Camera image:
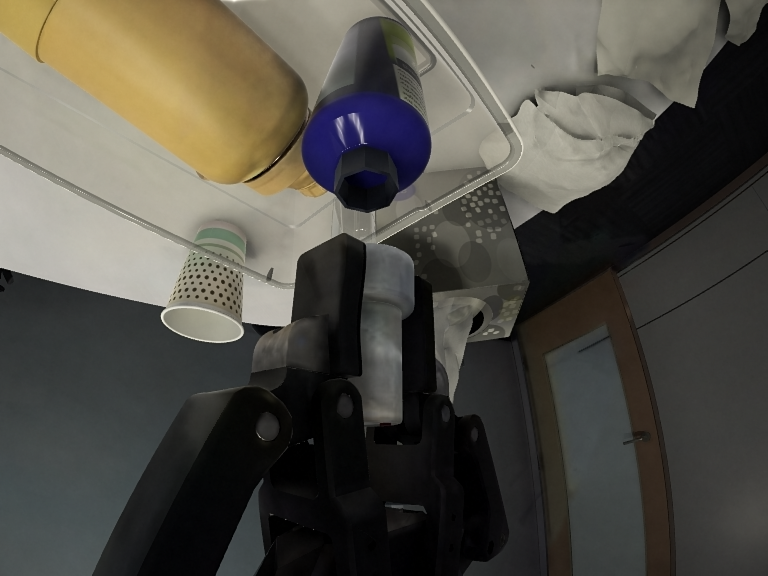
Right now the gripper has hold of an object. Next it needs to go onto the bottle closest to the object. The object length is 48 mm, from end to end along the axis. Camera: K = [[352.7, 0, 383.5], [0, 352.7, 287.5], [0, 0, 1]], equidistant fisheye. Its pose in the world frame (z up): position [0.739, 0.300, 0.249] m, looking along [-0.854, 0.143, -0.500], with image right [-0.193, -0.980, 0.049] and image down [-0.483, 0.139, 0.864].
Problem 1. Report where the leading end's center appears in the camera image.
(369, 267)
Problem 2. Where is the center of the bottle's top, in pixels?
(366, 191)
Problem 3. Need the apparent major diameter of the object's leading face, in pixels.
89 px
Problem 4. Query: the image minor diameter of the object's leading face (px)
45 px
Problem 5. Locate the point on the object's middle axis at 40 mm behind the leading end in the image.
(371, 396)
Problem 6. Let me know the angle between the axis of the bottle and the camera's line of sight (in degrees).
44°
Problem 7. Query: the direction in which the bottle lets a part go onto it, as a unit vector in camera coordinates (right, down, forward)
[-0.05, -0.86, 0.50]
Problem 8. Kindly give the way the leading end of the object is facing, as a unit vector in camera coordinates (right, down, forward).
[-0.03, -0.90, 0.44]
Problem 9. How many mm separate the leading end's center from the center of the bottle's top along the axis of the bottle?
28.6 mm
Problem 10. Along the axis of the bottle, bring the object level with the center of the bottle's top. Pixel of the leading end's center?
(367, 201)
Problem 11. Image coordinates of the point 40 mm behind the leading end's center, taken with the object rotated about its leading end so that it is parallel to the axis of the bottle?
(373, 394)
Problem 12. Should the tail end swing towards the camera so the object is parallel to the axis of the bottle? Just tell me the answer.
yes
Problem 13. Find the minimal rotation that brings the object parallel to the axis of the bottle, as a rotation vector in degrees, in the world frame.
[2, 3, 0]
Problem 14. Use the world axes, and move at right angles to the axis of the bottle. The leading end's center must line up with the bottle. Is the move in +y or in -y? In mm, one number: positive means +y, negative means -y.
-0.9
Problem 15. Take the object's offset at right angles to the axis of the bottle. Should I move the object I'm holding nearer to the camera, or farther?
I should move it nearer.
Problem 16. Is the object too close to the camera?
No.
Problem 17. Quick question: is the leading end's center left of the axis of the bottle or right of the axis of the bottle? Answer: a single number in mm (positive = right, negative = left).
0.2
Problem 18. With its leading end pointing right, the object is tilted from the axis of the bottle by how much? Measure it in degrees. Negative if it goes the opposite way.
1
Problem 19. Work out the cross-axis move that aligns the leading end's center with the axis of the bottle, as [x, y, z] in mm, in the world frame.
[5.0, -0.9, 0.0]
